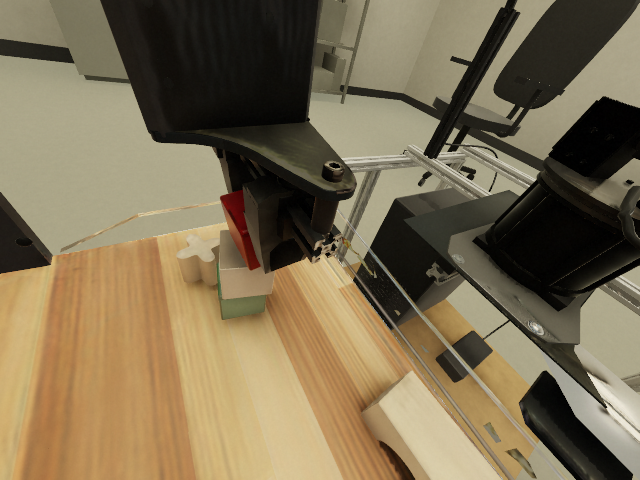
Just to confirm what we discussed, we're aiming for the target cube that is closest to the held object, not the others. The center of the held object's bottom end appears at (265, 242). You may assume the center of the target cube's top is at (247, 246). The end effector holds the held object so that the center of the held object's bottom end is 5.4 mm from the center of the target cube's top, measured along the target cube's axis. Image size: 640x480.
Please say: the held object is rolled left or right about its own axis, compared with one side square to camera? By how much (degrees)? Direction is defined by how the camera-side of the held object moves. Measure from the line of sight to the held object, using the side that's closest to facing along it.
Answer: Right, 18.3°

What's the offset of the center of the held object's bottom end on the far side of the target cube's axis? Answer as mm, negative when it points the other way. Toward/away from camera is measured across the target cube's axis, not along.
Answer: -2

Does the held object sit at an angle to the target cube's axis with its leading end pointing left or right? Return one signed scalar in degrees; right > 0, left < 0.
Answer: +8.1

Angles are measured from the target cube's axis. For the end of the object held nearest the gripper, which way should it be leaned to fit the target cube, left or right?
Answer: right

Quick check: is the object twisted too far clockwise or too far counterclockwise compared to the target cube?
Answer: counterclockwise

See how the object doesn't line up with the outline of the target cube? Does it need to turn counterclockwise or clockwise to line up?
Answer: clockwise

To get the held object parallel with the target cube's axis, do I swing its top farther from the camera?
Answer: Yes

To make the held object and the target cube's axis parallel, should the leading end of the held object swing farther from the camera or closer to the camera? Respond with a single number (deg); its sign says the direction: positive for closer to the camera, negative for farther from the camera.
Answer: +4.4

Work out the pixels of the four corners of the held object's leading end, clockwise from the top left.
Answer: (230, 235), (278, 218), (302, 250), (249, 273)

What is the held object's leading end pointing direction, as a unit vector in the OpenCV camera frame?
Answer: [-0.09, 0.65, 0.75]

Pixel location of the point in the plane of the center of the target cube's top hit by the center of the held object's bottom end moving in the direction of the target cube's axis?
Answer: (265, 249)
